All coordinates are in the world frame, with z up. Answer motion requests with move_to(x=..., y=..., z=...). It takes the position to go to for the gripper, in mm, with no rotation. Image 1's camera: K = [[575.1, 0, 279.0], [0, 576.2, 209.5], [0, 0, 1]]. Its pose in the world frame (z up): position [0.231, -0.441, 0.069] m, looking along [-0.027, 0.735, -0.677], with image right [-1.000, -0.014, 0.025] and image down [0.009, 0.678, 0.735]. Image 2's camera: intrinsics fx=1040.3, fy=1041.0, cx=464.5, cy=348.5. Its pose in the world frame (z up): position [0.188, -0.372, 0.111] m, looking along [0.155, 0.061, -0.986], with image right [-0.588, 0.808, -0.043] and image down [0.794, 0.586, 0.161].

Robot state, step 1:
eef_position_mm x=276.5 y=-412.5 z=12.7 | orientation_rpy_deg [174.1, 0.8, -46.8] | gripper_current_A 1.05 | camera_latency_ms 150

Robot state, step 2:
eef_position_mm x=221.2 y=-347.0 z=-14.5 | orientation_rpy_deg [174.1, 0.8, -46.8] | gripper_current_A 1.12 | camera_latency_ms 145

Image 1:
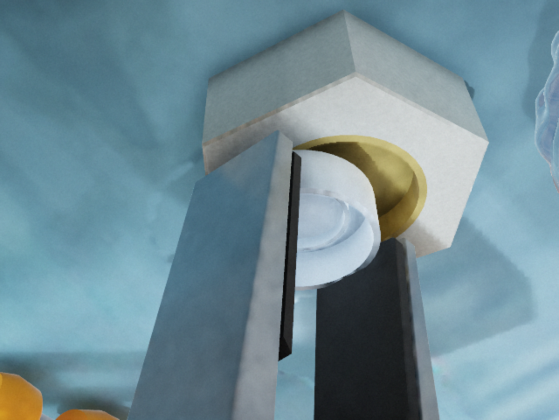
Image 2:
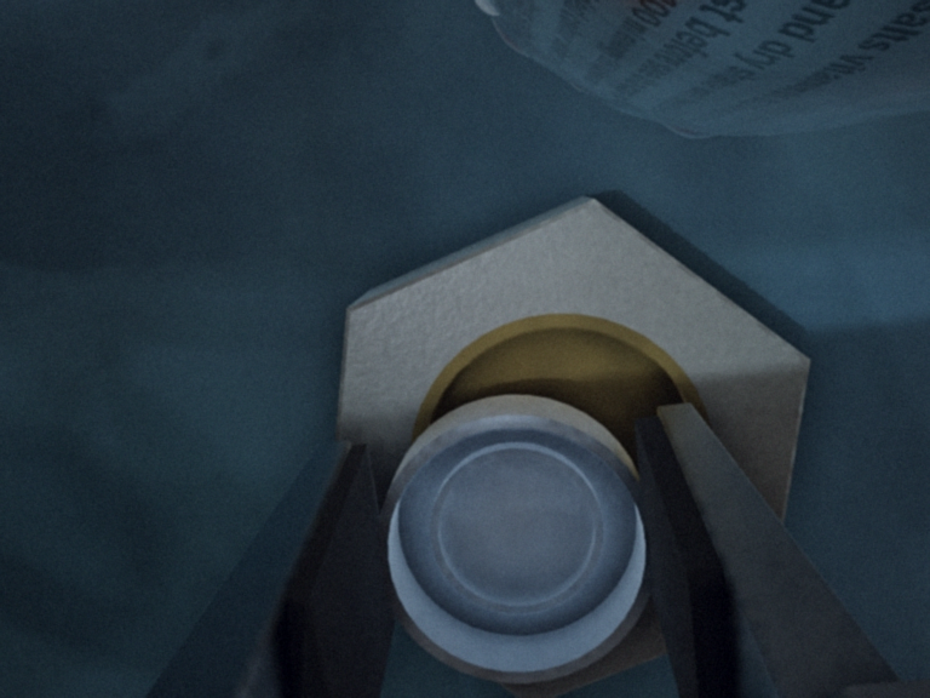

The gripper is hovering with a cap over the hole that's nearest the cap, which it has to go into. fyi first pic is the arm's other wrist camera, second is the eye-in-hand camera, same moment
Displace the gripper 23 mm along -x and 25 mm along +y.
move_to(x=198.2, y=-322.0, z=-14.5)

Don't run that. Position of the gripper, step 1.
x=276.5 y=-412.5 z=12.7

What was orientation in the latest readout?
[174.1, 0.8, -46.8]

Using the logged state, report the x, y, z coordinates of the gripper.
x=221.2 y=-347.0 z=-14.5

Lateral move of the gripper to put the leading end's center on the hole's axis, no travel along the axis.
move_to(x=211.9, y=-346.6, z=-14.5)
